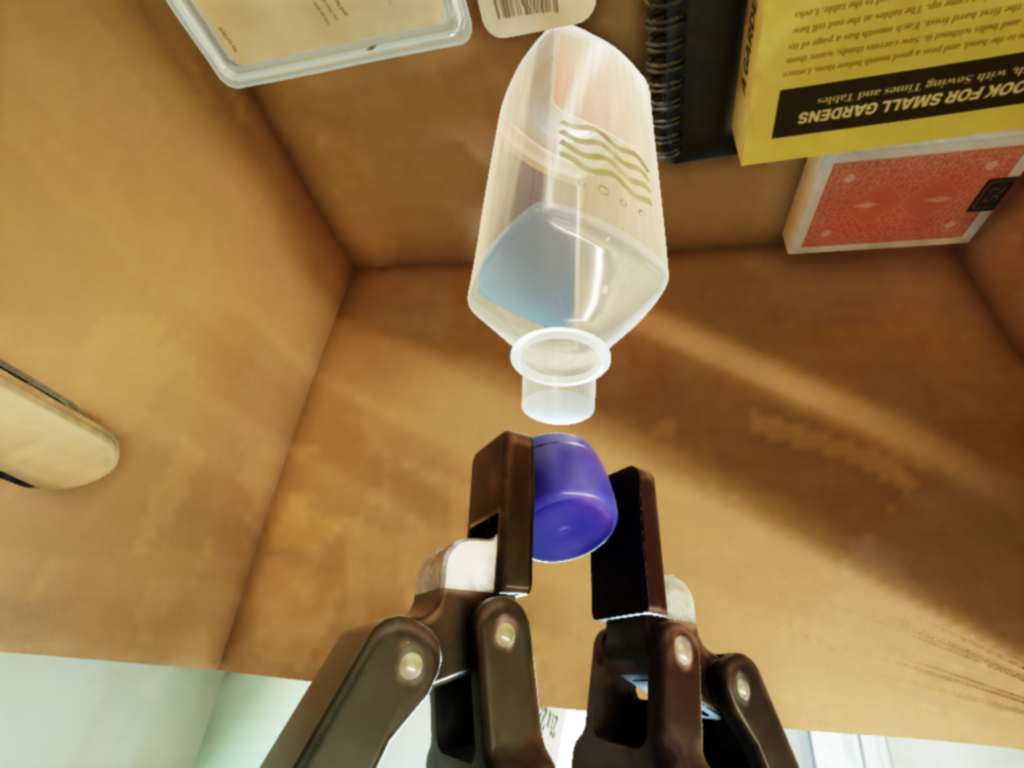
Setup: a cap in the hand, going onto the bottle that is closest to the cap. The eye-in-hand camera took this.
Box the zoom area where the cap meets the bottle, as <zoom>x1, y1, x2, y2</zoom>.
<zoom>460, 350, 690, 580</zoom>
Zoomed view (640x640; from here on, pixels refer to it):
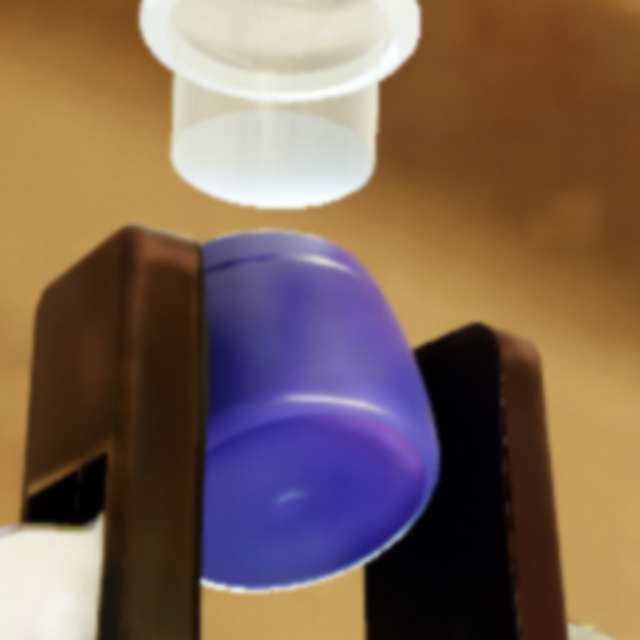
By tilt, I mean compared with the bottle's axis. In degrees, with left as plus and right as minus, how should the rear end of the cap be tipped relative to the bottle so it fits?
+15°
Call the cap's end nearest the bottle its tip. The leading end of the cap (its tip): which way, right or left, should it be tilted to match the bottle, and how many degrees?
Right, 15°
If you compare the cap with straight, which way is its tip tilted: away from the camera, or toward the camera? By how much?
Away from the camera, 22 degrees
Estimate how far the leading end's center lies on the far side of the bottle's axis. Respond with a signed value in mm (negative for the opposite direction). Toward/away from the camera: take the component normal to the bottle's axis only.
0
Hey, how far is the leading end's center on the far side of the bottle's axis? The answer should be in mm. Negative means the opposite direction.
0
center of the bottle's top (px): [271, 162]
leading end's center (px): [242, 333]
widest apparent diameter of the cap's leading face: 287 px
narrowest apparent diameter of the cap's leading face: 196 px
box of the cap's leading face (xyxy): [100, 226, 380, 430]
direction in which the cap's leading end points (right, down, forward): [-0.16, -0.58, 0.80]
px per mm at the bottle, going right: 8.9
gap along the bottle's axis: 21 mm
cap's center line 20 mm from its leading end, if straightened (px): [232, 526]
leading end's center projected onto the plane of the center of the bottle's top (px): [251, 161]
